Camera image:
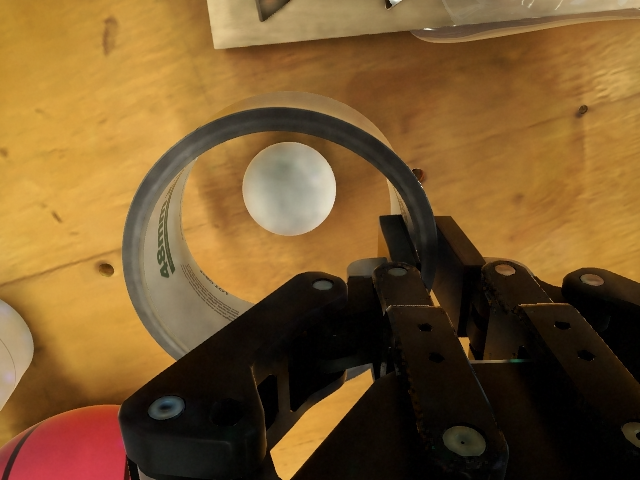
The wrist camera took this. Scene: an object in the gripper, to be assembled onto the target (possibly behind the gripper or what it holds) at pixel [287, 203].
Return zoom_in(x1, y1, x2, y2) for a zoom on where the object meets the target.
zoom_in(60, 0, 450, 390)
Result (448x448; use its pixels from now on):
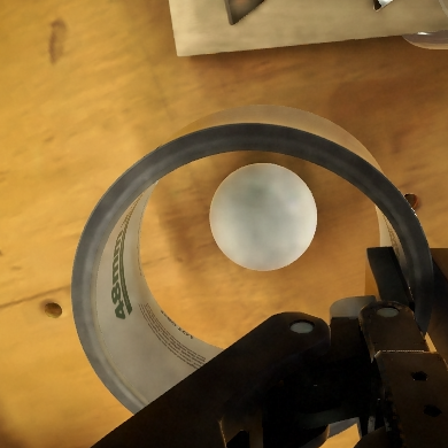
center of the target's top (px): (260, 233)
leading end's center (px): (258, 245)
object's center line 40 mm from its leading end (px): (250, 290)
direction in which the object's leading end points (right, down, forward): [-0.01, -0.35, 0.94]
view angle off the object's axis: 18°
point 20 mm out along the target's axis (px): (257, 253)
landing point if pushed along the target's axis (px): (260, 234)
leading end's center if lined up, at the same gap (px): (259, 244)
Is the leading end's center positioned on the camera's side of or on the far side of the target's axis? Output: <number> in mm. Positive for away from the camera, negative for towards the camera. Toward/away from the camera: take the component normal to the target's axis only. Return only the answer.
0
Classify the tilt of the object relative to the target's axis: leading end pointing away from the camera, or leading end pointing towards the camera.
away
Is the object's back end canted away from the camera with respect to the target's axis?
no
